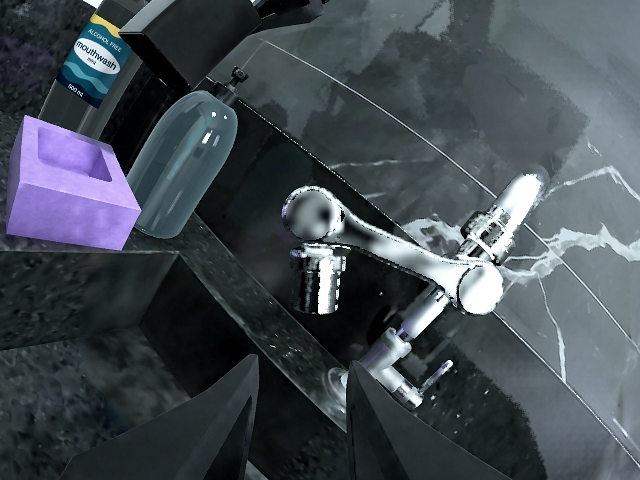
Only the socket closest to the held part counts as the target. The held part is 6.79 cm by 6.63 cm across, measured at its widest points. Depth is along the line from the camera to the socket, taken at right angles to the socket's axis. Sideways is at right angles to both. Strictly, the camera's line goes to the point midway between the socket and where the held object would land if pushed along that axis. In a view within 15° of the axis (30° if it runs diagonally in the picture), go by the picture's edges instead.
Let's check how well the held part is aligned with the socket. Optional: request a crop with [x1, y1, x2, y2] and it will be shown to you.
[0, 0, 310, 310]
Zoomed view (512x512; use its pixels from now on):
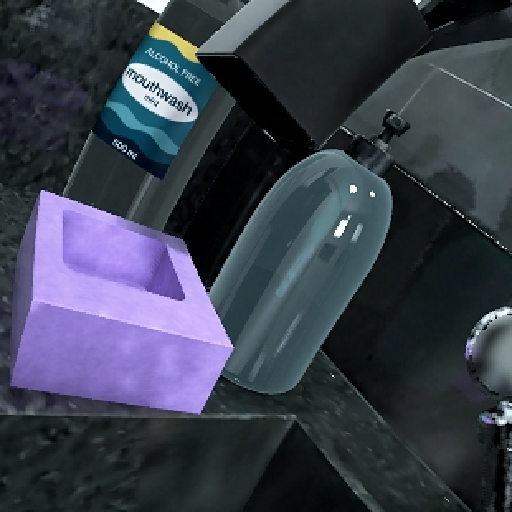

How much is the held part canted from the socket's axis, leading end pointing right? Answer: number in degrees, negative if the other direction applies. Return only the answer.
-10

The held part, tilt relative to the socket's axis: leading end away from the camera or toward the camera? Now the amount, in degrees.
toward, 15 deg

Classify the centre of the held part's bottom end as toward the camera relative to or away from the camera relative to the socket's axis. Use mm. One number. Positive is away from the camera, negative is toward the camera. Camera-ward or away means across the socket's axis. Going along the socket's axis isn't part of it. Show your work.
Leading end at (253, 99), socket at (120, 253)
Gap along the axis ≈ 97.3 mm
Pushed straight in, it lands at (157, 264)
Its miss has a component of 5.4 px away from the camera
Scale that way ≈ 0.74 px/mm
Offset = 5.4 / 0.74 = 7.3 mm
Answer: 7.3

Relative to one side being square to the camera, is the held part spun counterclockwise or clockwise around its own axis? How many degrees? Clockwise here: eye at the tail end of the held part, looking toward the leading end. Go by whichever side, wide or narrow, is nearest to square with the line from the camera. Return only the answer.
counterclockwise, 21 deg

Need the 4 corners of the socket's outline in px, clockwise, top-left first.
(62, 207), (165, 243), (188, 303), (62, 267)

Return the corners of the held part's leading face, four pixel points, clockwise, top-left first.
(191, 53), (236, 53), (323, 153), (266, 133)

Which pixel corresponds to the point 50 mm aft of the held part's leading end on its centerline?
(323, 31)

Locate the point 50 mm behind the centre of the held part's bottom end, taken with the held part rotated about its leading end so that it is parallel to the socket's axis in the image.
(316, 17)
